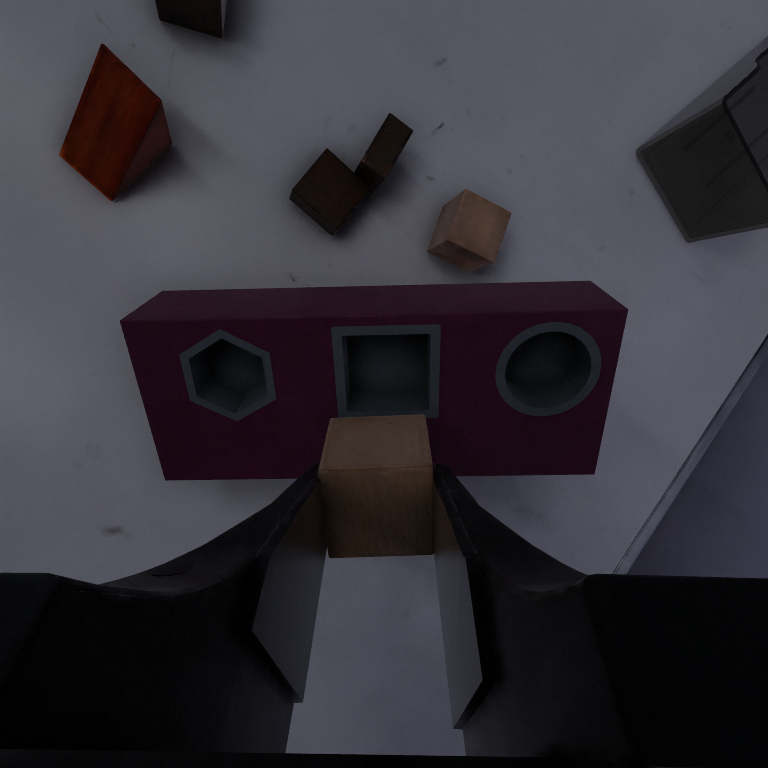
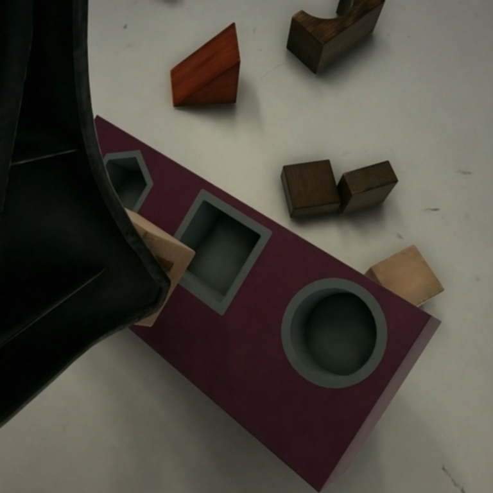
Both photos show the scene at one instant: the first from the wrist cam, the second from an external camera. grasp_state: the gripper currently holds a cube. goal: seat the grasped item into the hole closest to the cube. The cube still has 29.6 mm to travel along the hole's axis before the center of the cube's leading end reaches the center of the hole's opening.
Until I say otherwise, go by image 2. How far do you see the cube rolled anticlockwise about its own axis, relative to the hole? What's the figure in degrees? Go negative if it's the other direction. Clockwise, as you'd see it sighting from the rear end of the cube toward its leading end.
1

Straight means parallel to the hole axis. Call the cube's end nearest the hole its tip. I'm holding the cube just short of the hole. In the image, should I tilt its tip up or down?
Up

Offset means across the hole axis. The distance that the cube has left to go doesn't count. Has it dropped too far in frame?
Yes

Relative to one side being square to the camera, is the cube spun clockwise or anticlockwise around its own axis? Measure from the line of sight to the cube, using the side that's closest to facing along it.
clockwise

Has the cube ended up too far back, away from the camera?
Yes

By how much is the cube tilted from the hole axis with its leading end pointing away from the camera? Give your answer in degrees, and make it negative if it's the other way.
1

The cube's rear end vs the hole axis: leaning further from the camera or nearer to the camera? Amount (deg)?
nearer, 1°
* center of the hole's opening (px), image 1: (387, 374)
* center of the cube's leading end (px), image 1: (379, 455)
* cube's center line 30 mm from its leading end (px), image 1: (378, 515)
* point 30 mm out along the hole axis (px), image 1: (386, 416)
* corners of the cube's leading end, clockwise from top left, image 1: (329, 417), (425, 413), (426, 491), (338, 494)
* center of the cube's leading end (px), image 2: (144, 268)
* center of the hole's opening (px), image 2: (211, 250)
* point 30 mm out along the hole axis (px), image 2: (170, 235)
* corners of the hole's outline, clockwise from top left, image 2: (203, 199), (261, 235), (220, 303), (165, 263)
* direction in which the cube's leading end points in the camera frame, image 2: [0.40, 0.22, 0.89]
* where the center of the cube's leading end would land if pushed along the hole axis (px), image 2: (188, 279)
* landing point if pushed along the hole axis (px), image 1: (381, 410)

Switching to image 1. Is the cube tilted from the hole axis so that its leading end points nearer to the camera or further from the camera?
further
